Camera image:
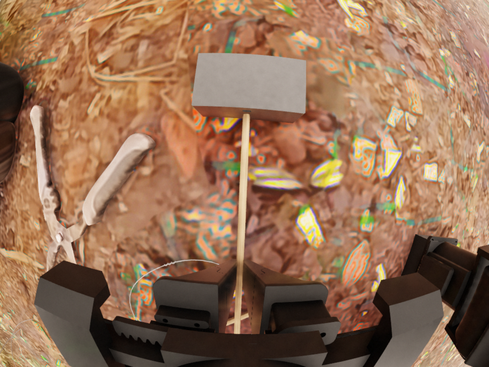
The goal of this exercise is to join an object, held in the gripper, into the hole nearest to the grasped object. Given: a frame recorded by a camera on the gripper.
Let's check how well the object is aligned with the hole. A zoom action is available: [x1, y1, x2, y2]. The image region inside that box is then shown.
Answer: [200, 70, 300, 170]
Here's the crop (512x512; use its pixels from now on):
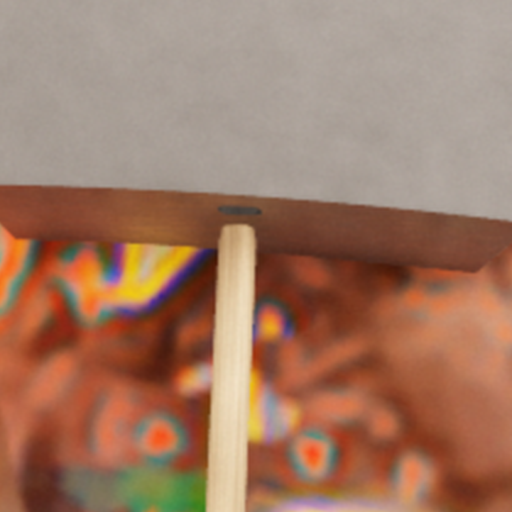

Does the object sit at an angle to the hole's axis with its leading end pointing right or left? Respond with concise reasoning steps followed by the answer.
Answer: Leading end at (238, 229)
30 mm back along its center line: (228, 439)
If it were straight, that would be at (222, 440)
The difference has a component of 6.0 px right
At about 7.32 px/mm, that's 6.0 / 7.32 = 0.8 mm
Its tail end leans asin(0.8 / 30) = 2° that way, so its leading end points left
Answer: Left

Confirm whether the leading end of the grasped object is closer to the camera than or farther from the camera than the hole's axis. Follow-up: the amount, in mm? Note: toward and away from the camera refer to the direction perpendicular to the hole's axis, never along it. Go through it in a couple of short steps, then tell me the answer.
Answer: Leading end at (238, 229), hole at (239, 210)
Gap along the axis ≈ 0.8 mm
Pushed straight in, it lands at (238, 223)
Its miss has a component of 12.9 px farther from the camera
Scale that way ≈ 1.66 px/mm
Offset = 12.9 / 1.66 = 7.8 mm
Answer: 7.8 mm farther
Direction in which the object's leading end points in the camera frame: [0.04, -1.00, 0.00]
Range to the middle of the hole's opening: 15.0 cm
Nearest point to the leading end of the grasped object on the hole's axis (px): (239, 216)
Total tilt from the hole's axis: 6 degrees
